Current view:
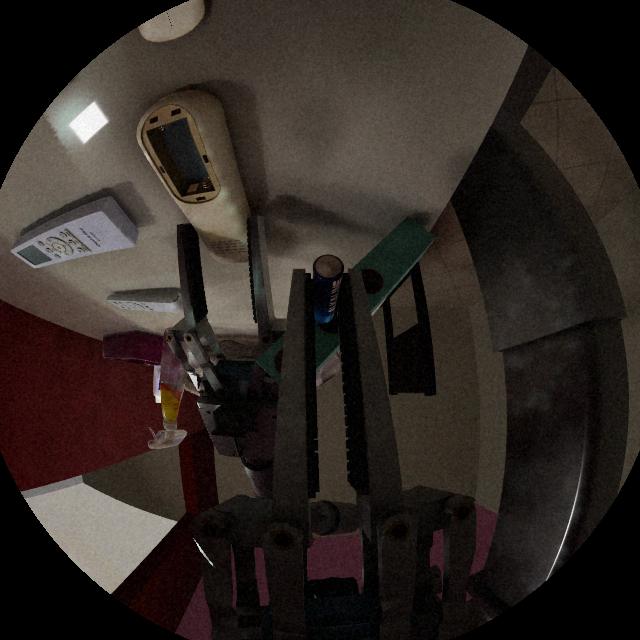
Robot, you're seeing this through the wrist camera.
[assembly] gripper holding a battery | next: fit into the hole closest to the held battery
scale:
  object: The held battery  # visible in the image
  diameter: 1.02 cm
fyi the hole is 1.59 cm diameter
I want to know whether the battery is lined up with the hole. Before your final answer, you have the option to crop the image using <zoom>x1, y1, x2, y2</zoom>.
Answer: <zoom>270, 260, 370, 360</zoom>
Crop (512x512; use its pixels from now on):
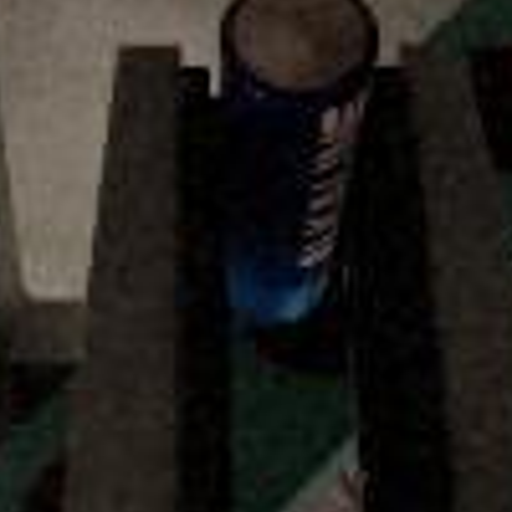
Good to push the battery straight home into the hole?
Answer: Not yet. Swing the battery's tail end 3° toward the viewer, pivoting on its leading end. Move the battery 5.3 mm to the right and 3.2 mm away from the viewer. Then push it straight in.
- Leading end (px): (273, 274)
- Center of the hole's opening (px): (321, 301)
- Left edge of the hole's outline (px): (248, 287)
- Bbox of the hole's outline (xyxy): [248, 233, 393, 372]
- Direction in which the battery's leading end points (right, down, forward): [-0.03, 0.33, 0.94]
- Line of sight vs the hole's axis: 17°
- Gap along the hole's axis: 15.8 mm
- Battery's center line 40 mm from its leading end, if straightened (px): (298, 82)
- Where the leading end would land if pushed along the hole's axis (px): (267, 319)
